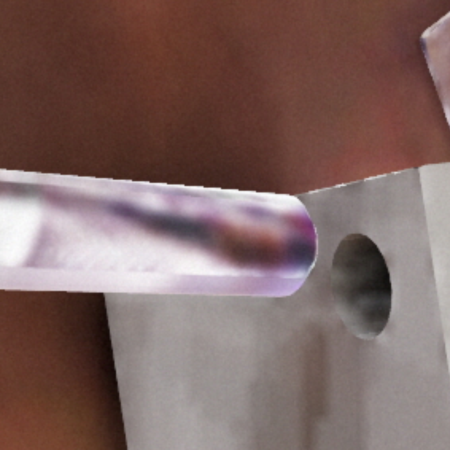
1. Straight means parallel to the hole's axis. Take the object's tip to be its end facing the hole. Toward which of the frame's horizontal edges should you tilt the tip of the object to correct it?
Toward the top edge
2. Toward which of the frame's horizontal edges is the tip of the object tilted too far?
Toward the bottom edge
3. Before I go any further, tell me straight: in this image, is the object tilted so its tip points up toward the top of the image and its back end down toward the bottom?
No
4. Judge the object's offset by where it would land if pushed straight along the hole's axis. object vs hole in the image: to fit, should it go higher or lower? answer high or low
low
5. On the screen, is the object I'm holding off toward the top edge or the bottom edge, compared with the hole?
top
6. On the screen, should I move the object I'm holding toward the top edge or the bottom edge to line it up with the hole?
bottom
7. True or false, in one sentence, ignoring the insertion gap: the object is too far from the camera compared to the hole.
True, it is too far from the camera.
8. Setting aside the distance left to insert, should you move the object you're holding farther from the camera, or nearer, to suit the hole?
Nearer
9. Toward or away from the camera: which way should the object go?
Toward the camera
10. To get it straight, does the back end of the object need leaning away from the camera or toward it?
Away from the camera
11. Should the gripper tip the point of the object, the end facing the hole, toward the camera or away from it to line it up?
Toward the camera
